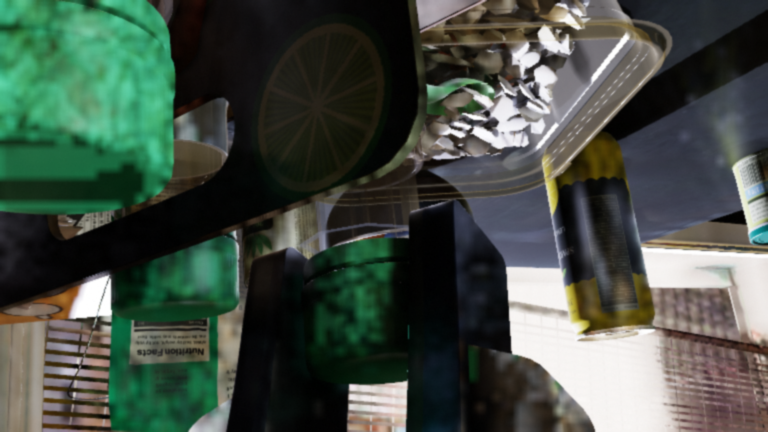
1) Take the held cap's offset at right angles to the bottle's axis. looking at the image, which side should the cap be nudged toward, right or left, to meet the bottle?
left

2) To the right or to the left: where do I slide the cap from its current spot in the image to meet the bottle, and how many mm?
To the left, 2 mm

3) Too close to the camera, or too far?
Too far.

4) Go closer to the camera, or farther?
Closer.

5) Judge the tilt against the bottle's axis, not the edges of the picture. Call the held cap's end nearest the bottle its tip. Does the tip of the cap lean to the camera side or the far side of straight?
It leans to the far side, by 7°.

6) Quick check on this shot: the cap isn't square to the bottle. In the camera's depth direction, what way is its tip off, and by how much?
Away from the camera, 7°
